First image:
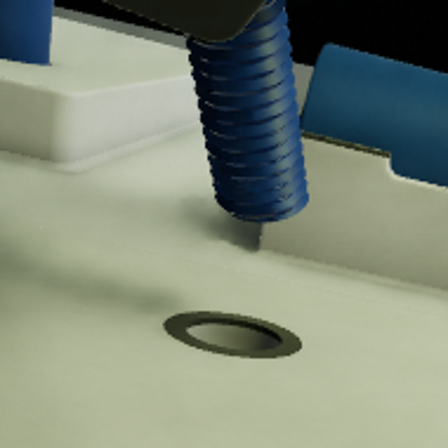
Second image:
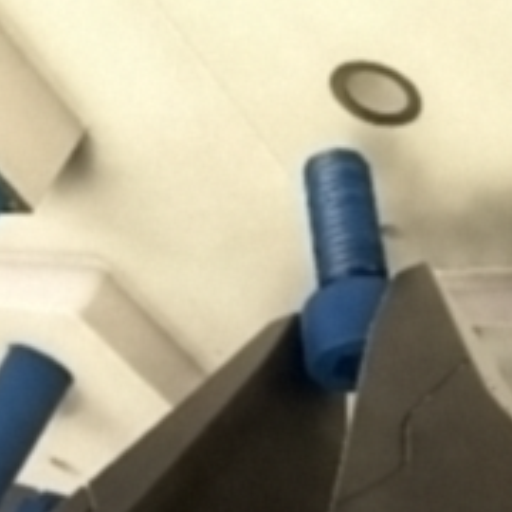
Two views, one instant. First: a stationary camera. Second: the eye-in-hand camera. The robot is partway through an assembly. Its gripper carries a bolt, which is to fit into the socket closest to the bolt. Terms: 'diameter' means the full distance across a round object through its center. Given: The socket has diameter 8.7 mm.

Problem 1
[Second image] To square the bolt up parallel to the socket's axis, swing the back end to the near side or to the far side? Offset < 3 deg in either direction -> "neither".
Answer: far side
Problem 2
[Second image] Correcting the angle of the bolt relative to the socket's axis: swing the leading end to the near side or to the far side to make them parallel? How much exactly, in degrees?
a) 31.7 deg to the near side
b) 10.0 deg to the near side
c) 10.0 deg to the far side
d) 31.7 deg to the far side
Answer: b
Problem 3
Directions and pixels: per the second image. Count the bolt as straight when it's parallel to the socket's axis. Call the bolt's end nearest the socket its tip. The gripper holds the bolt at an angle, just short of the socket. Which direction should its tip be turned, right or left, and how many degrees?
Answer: Right, 25.1 degrees
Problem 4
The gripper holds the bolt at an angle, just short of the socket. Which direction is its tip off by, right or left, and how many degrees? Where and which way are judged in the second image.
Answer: Left, 25.1 degrees
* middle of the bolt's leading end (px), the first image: (263, 199)
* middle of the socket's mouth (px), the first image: (234, 333)
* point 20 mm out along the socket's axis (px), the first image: (265, 121)
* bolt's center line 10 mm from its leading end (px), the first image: (247, 97)
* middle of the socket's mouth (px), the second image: (375, 94)
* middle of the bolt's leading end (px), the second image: (336, 168)
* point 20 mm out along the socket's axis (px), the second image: (321, 215)
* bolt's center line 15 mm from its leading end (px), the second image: (351, 267)
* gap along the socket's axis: 13.2 mm
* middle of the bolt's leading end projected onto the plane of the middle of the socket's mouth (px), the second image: (370, 91)
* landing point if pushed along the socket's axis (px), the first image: (243, 334)
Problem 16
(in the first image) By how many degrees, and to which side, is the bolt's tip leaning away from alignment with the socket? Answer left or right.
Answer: 14.1 degrees, right
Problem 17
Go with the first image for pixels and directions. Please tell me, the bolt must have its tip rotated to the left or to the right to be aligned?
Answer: To the left.
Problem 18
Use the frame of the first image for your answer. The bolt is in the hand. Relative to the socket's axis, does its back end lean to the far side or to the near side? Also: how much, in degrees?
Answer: near side, 23.1 deg
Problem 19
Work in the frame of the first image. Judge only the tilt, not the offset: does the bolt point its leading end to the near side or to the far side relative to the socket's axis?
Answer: far side
